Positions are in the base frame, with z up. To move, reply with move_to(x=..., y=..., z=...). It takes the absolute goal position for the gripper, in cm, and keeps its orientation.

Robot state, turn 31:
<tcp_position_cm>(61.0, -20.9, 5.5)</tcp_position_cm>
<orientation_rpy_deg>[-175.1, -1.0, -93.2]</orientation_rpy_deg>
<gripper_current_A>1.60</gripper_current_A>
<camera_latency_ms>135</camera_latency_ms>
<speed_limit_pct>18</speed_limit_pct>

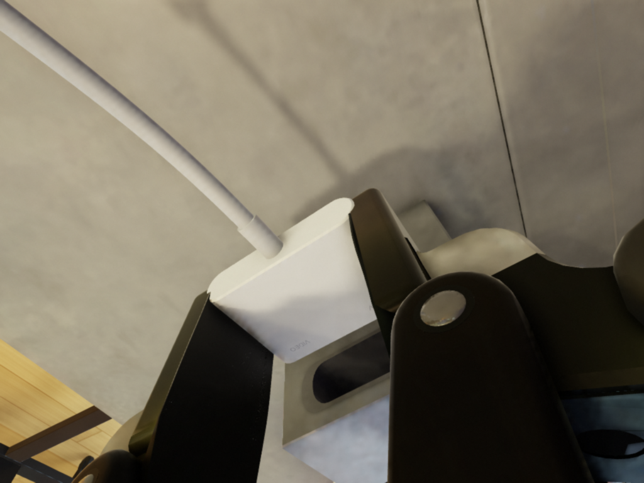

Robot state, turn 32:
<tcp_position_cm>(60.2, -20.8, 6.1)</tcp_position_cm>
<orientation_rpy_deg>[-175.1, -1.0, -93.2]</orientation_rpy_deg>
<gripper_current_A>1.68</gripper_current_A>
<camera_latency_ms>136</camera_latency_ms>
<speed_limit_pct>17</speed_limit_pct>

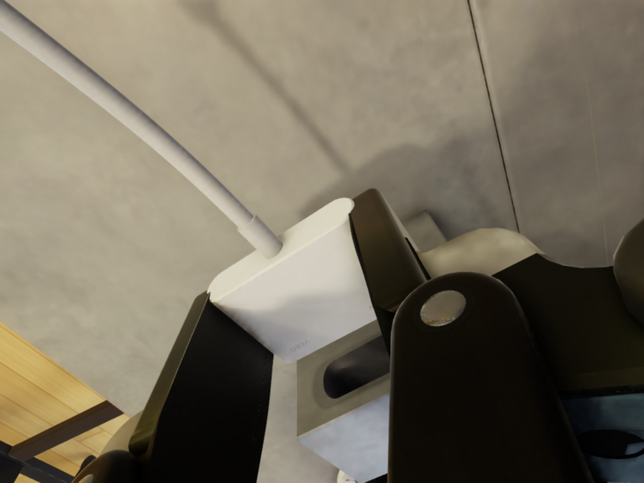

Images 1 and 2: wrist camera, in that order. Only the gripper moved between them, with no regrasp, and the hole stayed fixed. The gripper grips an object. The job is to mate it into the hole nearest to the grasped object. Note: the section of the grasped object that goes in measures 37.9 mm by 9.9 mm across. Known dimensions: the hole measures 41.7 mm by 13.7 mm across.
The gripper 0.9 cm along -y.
move_to(x=60.2, y=-21.7, z=6.1)
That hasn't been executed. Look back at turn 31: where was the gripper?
(61.0, -20.9, 5.5)
